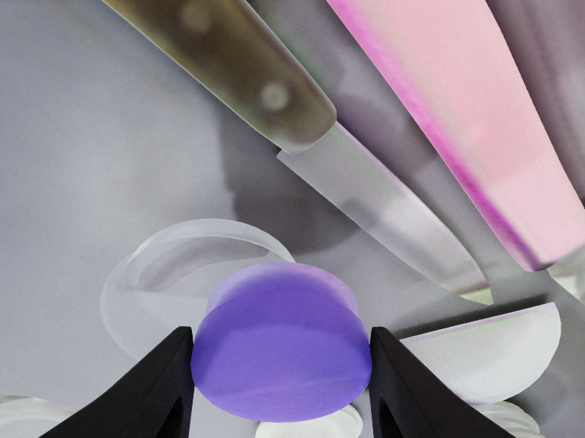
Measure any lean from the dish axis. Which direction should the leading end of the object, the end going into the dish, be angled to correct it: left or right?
left
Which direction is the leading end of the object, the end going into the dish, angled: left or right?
right
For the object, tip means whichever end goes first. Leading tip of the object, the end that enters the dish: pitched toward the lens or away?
Toward the lens
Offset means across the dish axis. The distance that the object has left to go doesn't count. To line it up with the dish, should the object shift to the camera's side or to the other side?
the other side
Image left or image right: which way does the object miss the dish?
Image right
